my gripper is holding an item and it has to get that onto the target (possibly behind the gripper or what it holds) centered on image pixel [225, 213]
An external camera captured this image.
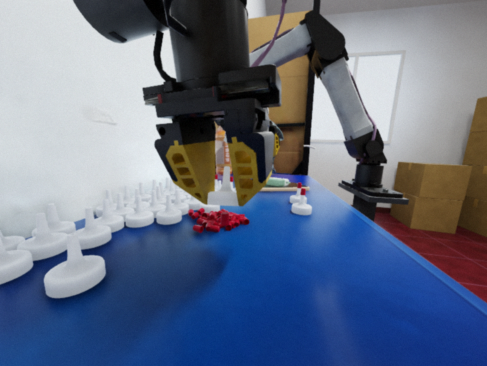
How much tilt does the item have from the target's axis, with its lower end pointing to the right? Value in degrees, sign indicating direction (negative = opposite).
-2
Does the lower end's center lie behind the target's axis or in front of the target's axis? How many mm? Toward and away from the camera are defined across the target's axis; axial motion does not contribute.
Can't tell exactly from this view: probably between 6.0 mm in front and 6.0 mm behind. I'd look again from closer, or from another side.
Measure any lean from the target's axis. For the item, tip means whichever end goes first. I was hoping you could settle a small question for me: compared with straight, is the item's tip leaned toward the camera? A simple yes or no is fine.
Yes
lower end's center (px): (224, 205)
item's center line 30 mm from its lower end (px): (226, 172)
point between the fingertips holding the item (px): (226, 203)
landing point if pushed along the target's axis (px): (224, 212)
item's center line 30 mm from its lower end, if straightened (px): (225, 172)
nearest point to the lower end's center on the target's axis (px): (225, 205)
